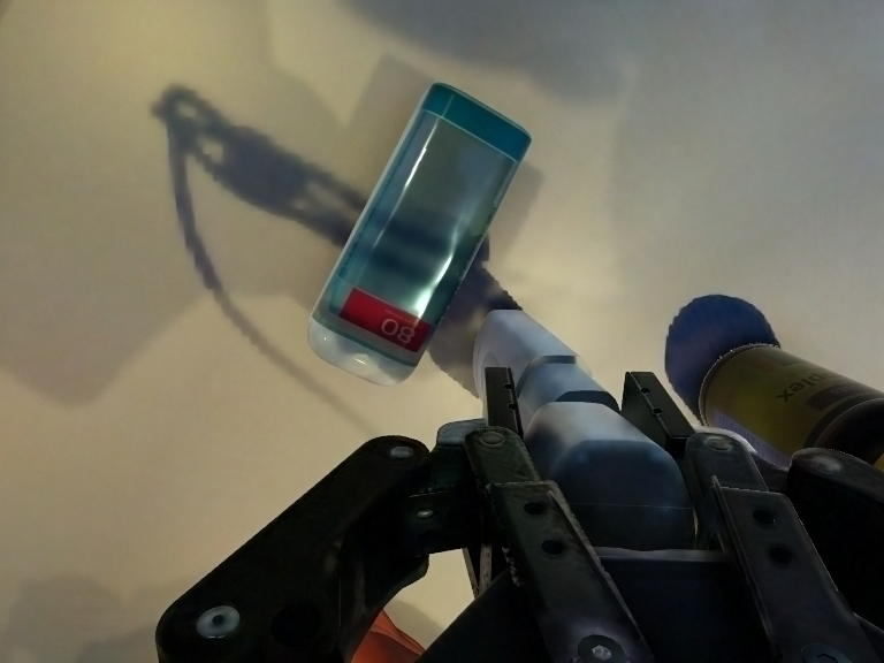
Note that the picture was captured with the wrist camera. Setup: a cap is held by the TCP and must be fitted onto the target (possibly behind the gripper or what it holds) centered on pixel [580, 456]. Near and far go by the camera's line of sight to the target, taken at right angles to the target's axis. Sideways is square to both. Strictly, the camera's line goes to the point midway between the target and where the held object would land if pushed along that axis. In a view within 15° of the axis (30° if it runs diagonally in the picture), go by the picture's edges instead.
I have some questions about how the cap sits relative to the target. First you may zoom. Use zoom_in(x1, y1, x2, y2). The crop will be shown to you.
zoom_in(310, 283, 690, 663)
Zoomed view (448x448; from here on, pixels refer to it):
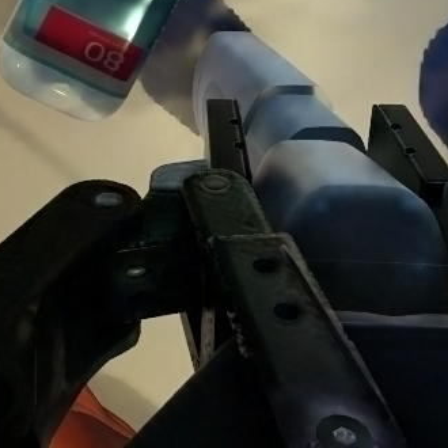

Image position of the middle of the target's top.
(319, 204)

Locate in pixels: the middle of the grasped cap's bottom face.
(308, 243)

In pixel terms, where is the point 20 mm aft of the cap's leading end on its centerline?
(327, 275)

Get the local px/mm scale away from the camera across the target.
3.6

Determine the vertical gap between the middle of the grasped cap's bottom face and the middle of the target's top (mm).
20.4

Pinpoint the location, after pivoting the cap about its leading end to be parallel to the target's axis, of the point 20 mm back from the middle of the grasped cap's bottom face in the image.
(342, 294)

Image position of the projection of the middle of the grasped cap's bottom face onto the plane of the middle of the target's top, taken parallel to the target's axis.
(281, 202)

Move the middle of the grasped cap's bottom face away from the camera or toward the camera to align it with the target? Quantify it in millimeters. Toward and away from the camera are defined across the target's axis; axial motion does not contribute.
6.3 mm away

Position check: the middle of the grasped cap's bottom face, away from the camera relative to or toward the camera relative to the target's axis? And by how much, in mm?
6.3 mm toward

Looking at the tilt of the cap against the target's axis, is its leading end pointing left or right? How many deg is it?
0 deg

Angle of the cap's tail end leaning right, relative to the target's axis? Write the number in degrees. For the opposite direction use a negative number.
0

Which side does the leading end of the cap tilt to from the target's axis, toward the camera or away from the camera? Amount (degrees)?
14 deg away

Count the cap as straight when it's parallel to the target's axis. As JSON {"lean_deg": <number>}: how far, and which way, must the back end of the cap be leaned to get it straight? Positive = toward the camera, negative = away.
{"lean_deg": -14}
